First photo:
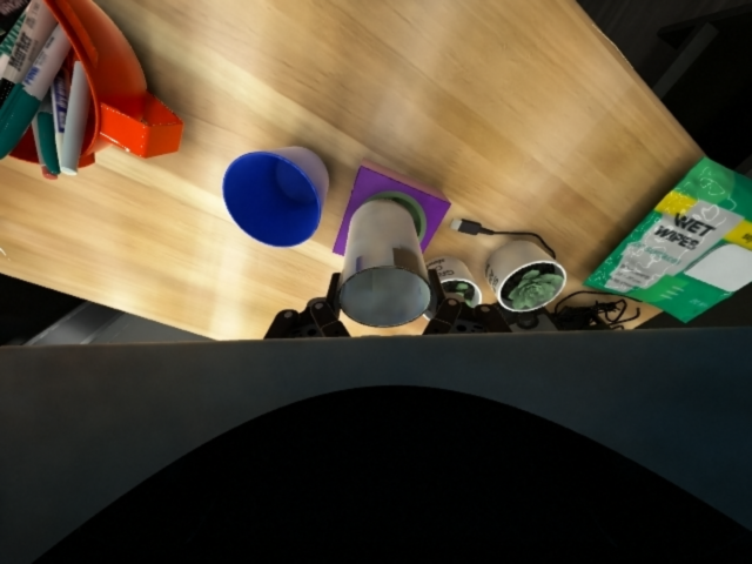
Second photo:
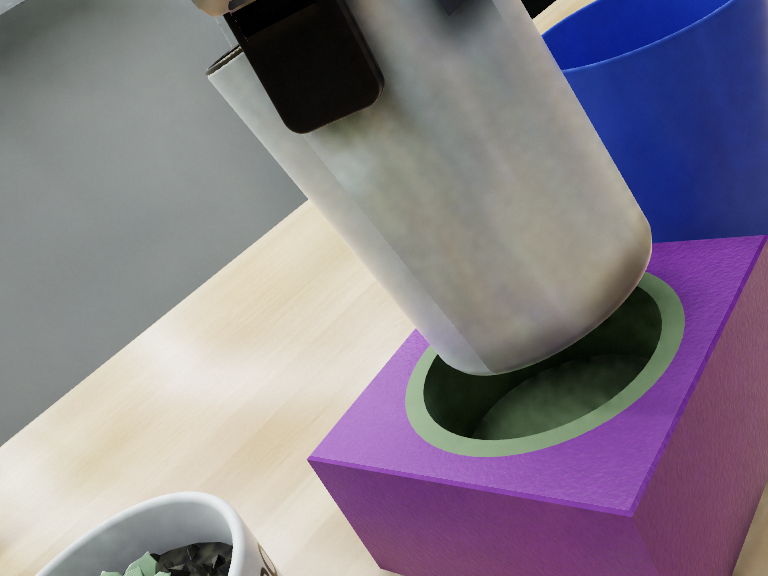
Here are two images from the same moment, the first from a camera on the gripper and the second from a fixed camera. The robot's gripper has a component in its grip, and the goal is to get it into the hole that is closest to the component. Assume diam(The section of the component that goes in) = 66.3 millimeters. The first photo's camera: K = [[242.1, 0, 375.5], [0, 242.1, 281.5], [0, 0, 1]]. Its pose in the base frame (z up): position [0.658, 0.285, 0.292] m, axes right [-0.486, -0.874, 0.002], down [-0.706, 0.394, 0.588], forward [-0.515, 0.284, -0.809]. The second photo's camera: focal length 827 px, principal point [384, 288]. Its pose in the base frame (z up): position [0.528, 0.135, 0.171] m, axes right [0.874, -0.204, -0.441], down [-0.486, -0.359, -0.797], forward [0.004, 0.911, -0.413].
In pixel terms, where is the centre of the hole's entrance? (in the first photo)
[389, 228]
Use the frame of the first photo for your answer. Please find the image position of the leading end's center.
[381, 227]
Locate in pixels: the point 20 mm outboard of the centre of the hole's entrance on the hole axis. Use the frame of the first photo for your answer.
[390, 236]
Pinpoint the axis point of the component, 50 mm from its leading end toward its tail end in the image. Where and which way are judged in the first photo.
[383, 259]
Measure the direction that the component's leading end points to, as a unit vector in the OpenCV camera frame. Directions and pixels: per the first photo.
[-0.01, -0.72, 0.70]
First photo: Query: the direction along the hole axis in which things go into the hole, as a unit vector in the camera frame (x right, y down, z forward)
[0.00, -0.59, 0.81]
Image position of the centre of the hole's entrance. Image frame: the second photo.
[536, 350]
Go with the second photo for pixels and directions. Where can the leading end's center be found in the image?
[545, 295]
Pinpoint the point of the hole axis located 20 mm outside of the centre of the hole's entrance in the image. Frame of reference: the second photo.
[508, 291]
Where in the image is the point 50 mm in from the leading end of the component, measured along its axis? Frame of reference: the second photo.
[441, 147]
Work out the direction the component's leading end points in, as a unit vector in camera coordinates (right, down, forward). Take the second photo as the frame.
[0.58, 0.74, 0.34]
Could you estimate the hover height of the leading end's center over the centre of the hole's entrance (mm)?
10.6 mm
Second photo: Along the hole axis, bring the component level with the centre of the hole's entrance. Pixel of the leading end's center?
[559, 326]
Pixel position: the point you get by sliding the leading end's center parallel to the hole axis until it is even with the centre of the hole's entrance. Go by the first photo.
[381, 223]
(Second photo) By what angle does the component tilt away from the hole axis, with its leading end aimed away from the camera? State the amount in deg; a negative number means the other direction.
-3
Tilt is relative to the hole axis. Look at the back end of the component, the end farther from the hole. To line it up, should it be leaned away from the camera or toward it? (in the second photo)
Toward it
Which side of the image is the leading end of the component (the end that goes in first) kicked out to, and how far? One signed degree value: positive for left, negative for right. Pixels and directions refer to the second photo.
-9°
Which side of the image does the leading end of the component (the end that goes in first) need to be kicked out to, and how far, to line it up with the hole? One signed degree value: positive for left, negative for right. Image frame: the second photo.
9°
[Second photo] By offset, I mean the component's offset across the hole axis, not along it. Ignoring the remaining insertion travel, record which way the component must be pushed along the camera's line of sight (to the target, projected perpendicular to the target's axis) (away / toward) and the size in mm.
Toward, 6.8 mm
